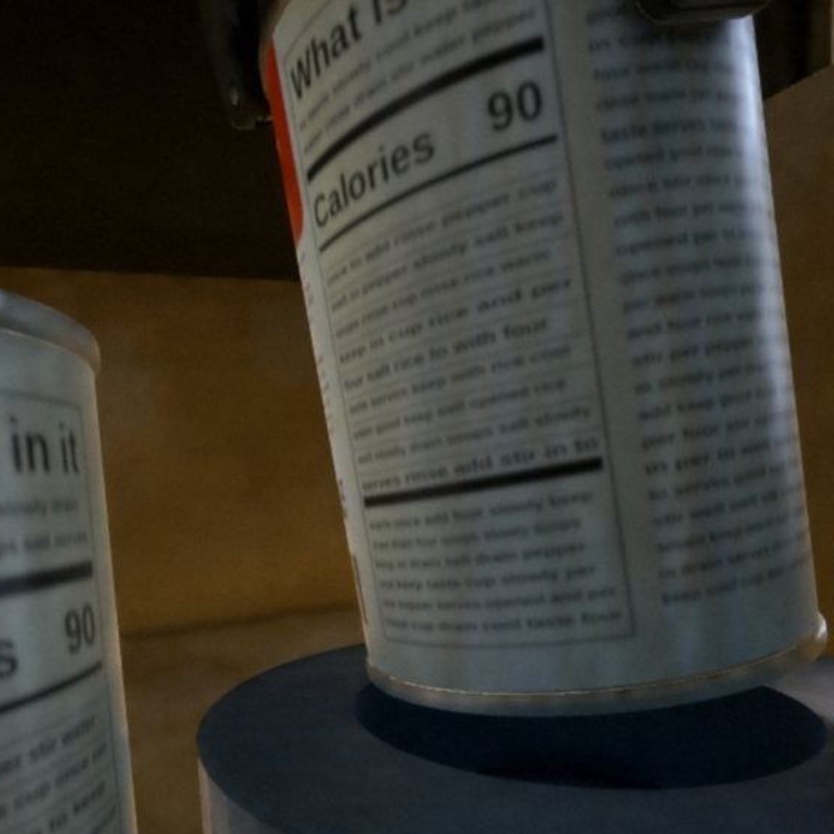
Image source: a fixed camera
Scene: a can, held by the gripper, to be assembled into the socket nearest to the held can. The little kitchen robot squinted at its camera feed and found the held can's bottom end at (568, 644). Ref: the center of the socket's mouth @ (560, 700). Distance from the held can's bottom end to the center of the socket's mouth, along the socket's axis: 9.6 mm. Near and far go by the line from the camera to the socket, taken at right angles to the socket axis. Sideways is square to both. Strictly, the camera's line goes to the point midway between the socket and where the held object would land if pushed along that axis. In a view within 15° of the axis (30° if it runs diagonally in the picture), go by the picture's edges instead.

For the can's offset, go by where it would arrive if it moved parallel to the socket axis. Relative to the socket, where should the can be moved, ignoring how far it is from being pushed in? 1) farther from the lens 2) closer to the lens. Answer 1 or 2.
2
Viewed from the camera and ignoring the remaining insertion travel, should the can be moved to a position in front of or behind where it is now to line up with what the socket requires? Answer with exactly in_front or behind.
in_front
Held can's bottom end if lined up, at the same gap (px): (559, 649)
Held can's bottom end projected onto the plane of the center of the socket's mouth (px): (569, 694)
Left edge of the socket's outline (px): (359, 691)
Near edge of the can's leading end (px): (573, 716)
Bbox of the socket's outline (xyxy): [352, 652, 827, 789]
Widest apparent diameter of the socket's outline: 475 px
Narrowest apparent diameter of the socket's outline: 134 px
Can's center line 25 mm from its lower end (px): (548, 512)
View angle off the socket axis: 73 degrees
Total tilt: 7 degrees
